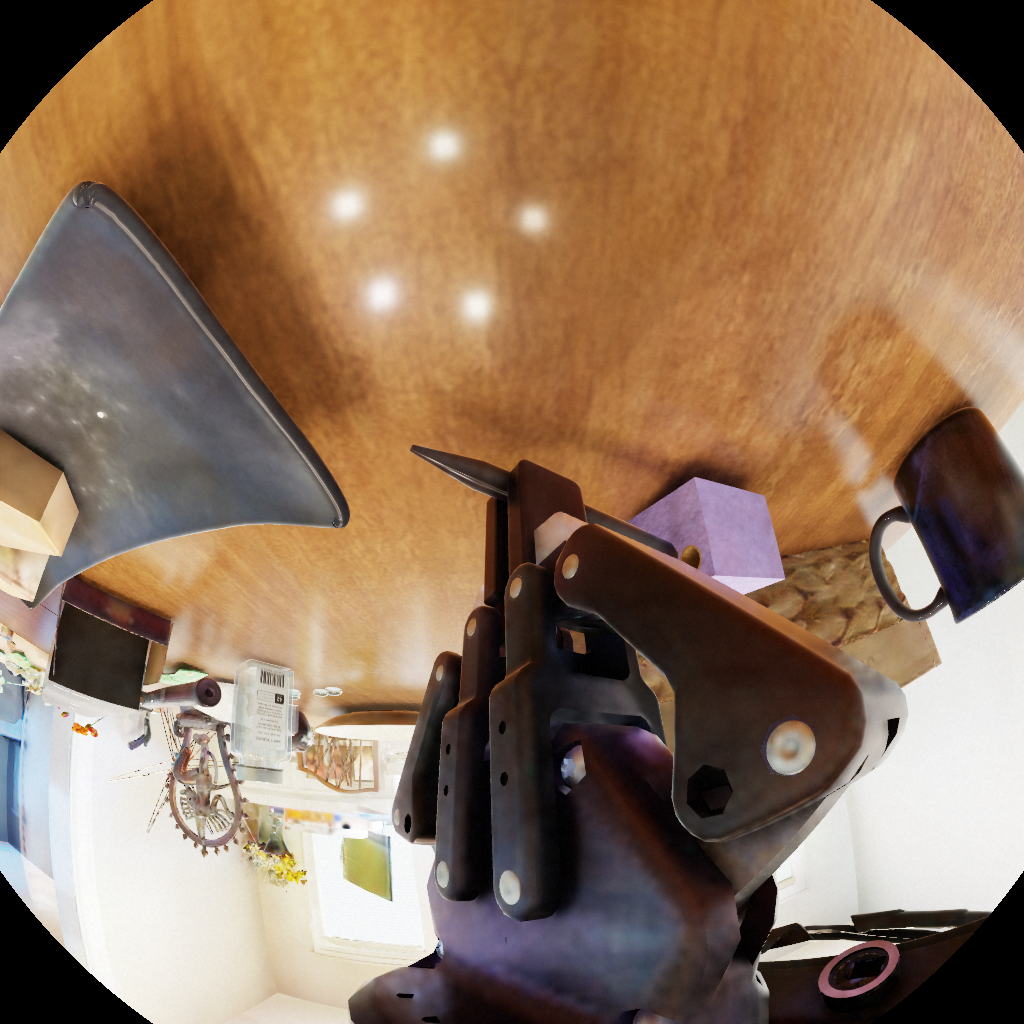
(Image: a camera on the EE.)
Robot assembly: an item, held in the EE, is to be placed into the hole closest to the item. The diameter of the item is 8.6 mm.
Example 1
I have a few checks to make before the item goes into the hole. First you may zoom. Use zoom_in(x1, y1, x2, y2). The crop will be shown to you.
zoom_in(580, 470, 730, 620)
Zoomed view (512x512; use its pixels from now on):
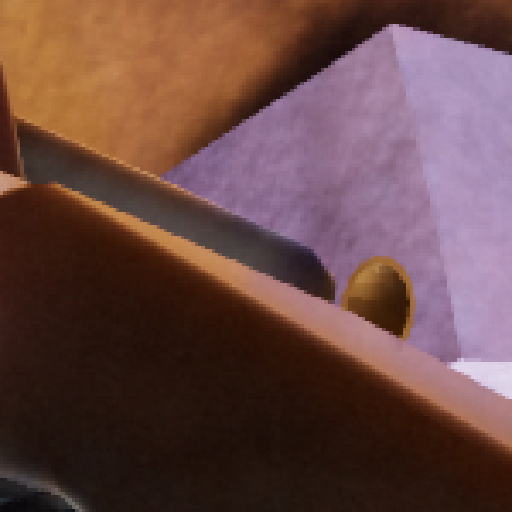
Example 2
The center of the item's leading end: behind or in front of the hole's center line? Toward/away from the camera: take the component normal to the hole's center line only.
behind
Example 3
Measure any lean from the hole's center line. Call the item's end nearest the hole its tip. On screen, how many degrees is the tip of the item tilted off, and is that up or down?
12°, down
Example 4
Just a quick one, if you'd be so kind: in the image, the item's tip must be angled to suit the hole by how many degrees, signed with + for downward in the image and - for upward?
-12°
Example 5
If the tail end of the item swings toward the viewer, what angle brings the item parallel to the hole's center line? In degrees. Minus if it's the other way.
-3
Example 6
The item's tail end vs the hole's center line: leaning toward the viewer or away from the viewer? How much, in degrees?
3° toward
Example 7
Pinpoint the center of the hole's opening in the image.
(377, 308)
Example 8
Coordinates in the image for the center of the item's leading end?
(318, 294)
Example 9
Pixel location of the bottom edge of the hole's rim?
(372, 353)
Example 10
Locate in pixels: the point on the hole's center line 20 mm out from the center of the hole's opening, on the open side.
(238, 296)
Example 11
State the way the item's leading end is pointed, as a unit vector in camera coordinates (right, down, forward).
[0.86, 0.33, 0.40]
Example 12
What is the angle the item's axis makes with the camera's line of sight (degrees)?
45
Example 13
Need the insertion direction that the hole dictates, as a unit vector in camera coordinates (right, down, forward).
[0.92, 0.13, 0.37]
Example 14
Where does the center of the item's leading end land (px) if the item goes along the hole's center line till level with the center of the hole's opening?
(334, 295)
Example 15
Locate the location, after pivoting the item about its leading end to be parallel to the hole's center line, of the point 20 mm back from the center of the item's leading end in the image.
(177, 280)
